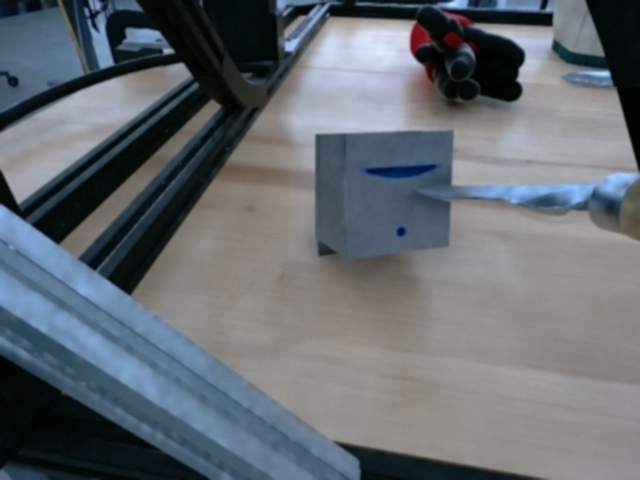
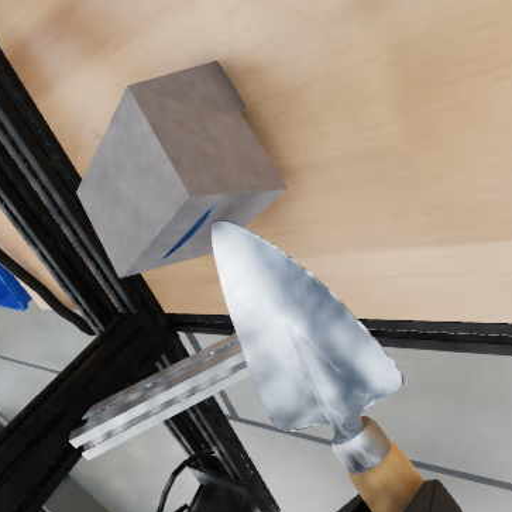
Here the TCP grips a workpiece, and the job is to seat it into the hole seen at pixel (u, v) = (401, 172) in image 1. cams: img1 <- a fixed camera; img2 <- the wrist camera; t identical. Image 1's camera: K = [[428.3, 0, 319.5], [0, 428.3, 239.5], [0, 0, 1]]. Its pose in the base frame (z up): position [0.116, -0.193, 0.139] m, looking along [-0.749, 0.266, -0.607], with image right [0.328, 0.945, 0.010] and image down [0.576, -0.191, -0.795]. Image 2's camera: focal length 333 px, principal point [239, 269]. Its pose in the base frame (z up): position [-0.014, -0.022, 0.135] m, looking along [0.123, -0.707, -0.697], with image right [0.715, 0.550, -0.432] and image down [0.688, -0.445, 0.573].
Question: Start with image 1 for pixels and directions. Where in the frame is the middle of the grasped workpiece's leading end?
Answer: [418, 186]

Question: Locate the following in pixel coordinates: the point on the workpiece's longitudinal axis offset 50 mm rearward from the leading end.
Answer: [516, 202]

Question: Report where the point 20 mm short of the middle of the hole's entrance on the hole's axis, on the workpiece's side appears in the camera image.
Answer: [428, 176]

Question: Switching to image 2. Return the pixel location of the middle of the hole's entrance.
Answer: [188, 235]

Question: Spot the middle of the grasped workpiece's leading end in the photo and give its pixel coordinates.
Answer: [213, 221]

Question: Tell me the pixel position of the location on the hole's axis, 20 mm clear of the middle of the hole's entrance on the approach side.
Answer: [215, 285]

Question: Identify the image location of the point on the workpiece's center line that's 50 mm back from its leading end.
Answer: [299, 343]

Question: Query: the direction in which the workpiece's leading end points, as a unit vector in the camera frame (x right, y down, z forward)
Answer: [-0.56, -0.80, 0.23]

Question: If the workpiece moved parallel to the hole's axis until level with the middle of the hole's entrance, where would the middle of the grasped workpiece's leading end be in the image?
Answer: [213, 221]

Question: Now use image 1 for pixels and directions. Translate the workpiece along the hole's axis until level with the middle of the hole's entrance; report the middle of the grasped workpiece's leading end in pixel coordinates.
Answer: [418, 186]

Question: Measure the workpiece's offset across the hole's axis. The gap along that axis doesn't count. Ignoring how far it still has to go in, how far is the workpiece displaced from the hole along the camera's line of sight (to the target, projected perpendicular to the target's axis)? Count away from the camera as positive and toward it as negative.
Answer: +9 mm

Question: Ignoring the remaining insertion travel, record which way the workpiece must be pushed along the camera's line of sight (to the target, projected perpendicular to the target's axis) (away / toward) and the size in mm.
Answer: Toward, 9 mm

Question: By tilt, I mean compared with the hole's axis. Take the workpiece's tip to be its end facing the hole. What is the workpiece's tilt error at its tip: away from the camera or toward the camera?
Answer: The tip is off by 7° toward the camera.

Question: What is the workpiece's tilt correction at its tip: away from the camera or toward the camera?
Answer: The tip needs 7° away from the camera.

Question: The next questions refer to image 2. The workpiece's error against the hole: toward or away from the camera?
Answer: Toward

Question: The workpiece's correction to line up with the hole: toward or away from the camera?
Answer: Away
